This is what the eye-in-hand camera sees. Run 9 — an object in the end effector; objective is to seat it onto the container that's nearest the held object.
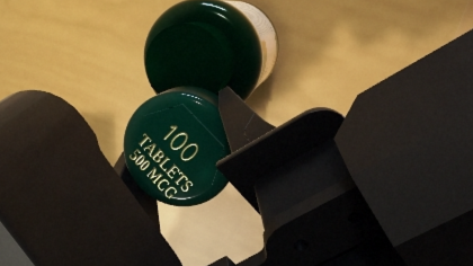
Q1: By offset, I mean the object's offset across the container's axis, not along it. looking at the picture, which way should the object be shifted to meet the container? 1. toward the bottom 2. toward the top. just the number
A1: 2
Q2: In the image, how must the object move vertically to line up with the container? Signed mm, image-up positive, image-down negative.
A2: +27 mm
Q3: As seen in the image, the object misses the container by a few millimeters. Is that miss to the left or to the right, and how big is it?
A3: To the right, 3 mm
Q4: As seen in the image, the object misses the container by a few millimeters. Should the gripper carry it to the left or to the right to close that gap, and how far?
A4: To the left, 3 mm
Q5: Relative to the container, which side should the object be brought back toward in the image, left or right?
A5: Left
